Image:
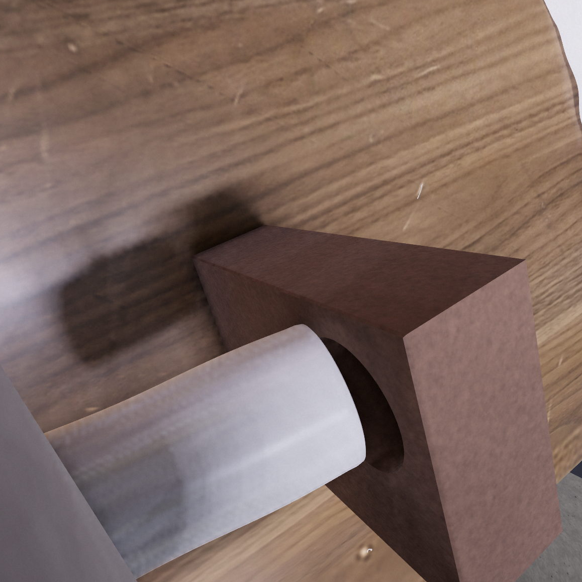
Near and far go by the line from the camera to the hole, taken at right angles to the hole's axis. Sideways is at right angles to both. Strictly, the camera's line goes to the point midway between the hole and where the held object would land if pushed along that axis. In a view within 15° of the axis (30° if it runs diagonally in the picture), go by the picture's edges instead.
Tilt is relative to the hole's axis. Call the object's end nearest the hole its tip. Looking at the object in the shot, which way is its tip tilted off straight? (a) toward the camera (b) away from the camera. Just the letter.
a

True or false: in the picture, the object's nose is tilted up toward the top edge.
False

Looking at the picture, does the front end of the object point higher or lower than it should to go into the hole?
lower

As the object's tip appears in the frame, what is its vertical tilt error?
Tip tilted down

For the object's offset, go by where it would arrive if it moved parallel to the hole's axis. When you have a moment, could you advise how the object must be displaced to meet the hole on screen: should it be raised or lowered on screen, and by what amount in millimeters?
Lowered, 4.7 mm

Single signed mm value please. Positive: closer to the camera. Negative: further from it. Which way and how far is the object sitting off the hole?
4.2

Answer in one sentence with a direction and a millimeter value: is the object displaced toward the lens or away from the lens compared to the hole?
It is displaced 4.2 mm toward the lens.
